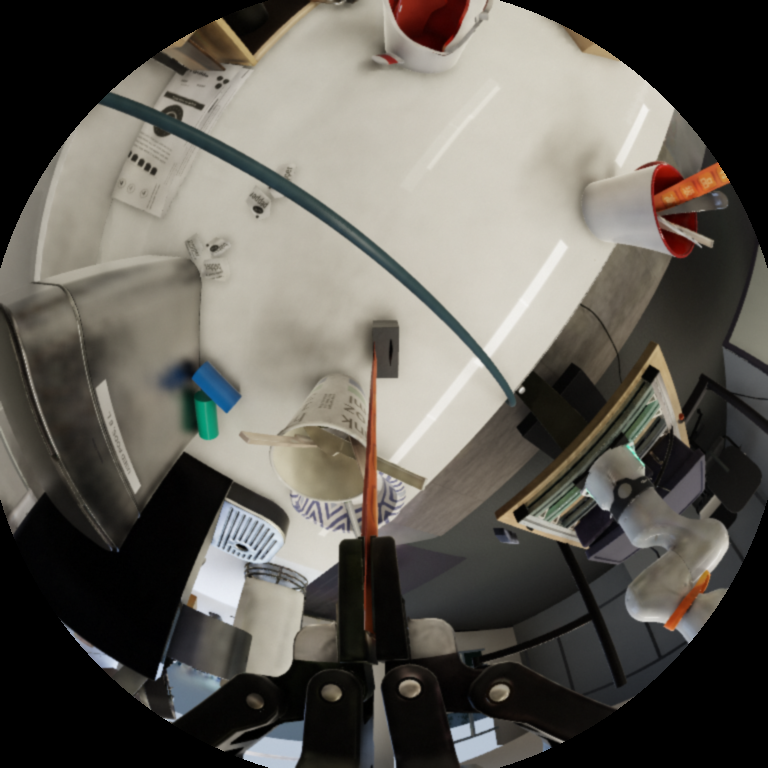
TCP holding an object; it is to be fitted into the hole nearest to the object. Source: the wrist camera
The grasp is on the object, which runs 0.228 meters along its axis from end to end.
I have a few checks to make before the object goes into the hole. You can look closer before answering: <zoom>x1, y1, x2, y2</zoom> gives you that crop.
<zoom>320, 320, 420, 420</zoom>
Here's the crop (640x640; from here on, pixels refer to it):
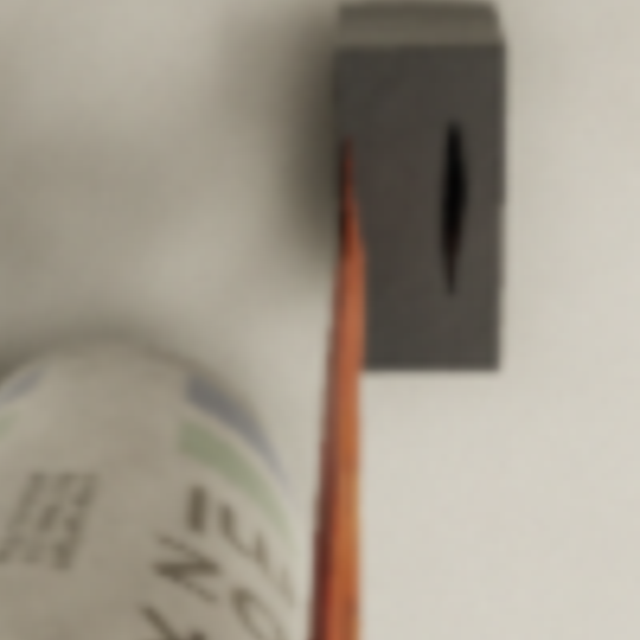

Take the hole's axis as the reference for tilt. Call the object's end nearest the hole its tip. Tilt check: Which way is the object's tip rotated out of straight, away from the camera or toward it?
The tip is rotated 2° away from the camera.

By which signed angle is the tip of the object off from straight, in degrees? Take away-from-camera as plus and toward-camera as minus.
+2°
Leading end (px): (350, 221)
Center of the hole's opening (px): (454, 209)
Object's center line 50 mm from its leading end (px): (346, 356)
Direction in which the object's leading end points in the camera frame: [-0.02, -0.42, 0.91]

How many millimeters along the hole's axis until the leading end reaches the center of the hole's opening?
Unclear at this size: about 0 to 23 mm. A closer look would help.
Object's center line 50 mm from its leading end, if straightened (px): (346, 368)
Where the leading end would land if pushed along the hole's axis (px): (350, 217)
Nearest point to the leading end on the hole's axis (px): (454, 214)
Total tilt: 2°
